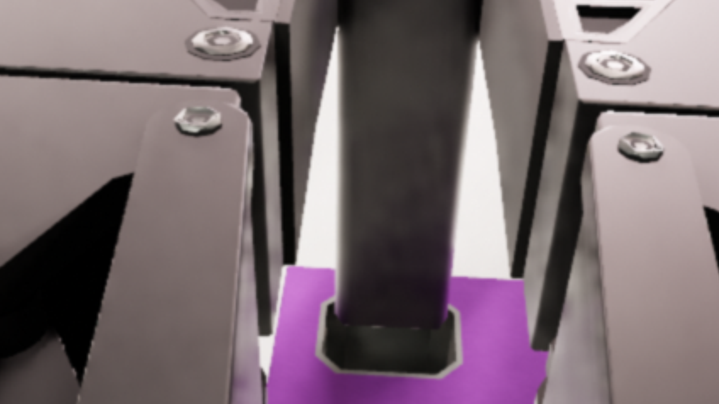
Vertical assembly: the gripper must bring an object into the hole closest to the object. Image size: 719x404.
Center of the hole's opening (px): (390, 332)
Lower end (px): (390, 309)
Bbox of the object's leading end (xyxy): [342, 283, 437, 335]
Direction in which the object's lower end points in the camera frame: [-0.06, 0.78, 0.63]
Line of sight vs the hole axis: 46°
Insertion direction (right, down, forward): [-0.08, 0.77, 0.63]
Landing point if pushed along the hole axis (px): (390, 314)
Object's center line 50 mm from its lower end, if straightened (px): (411, 62)
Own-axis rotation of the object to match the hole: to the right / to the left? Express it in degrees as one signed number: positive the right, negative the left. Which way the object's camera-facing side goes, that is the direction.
0
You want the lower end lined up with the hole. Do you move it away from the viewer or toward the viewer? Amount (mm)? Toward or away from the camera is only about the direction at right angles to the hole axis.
Toward, 4.7 mm
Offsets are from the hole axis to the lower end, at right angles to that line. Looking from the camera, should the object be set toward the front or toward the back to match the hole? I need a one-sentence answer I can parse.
It should be set toward the front.
